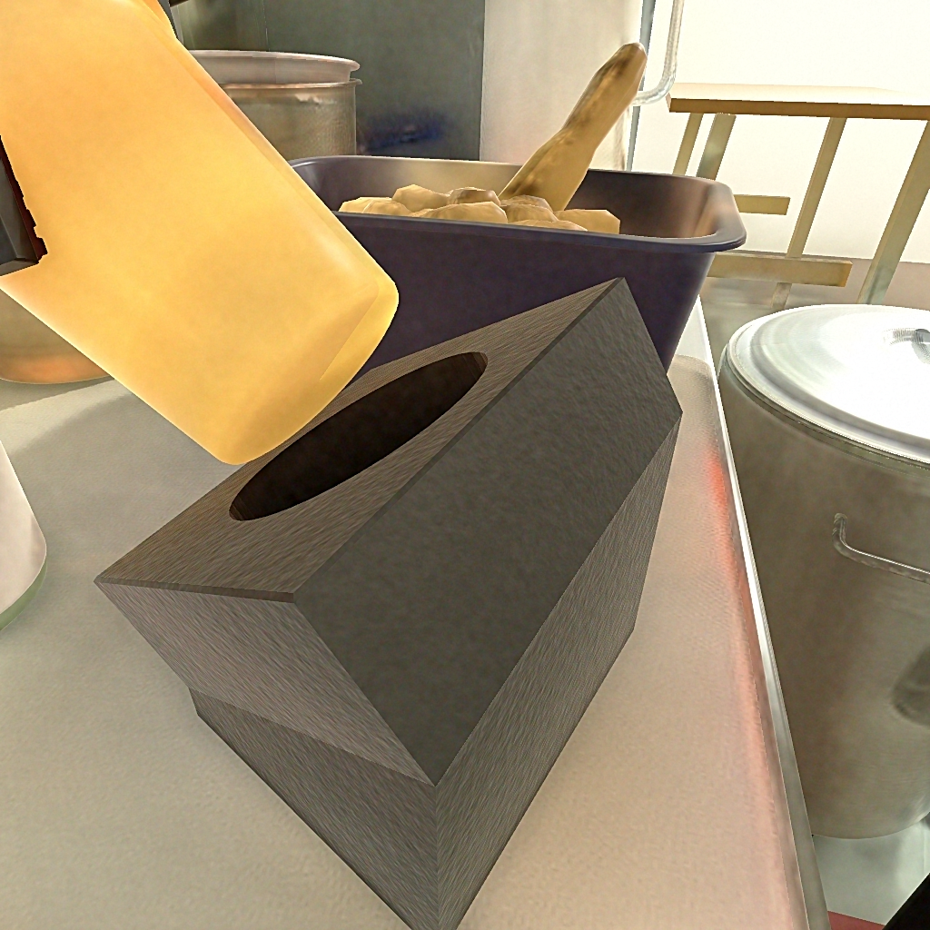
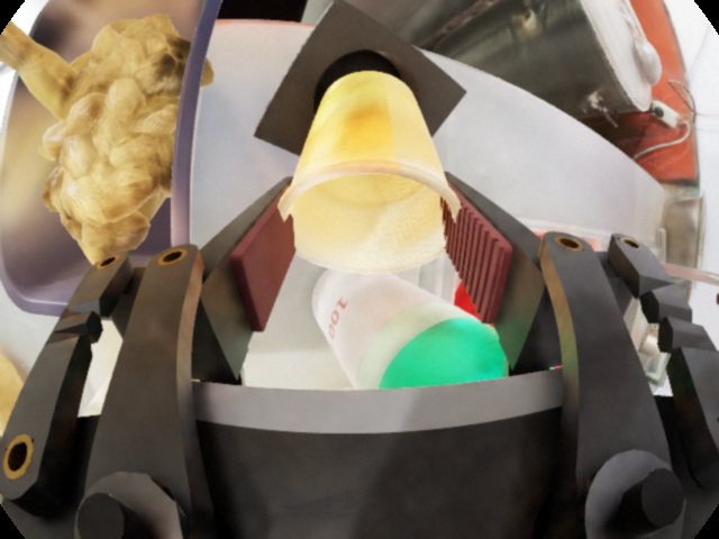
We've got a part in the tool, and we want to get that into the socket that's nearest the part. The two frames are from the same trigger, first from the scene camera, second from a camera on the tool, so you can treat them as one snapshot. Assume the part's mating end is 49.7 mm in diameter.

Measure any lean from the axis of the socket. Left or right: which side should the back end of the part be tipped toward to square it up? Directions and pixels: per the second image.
Right

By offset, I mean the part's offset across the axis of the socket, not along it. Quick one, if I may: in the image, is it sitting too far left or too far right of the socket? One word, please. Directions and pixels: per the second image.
left

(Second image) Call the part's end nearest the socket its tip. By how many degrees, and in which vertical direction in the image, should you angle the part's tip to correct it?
21° down

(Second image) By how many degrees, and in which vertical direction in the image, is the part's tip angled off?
21° up

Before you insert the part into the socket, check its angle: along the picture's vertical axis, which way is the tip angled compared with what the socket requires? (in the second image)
Up

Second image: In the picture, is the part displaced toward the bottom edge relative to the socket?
Yes
